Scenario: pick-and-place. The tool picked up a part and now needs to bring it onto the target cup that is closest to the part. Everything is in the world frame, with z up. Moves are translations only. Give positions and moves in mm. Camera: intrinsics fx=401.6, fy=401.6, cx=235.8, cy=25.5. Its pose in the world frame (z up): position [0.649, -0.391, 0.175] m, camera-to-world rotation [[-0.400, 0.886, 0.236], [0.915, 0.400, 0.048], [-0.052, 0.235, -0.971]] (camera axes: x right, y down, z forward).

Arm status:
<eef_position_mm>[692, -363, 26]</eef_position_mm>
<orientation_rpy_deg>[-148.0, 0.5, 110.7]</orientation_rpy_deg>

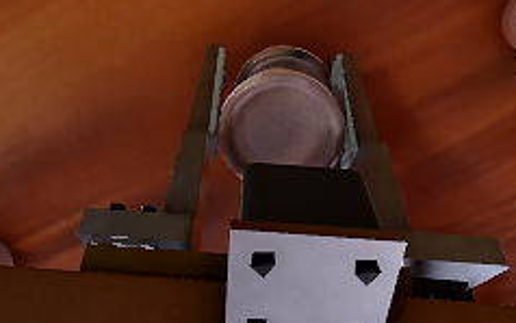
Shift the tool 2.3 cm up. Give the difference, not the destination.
[0, 0, 23]
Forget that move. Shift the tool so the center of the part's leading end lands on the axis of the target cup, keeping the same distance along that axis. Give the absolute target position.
[690, -360, 26]
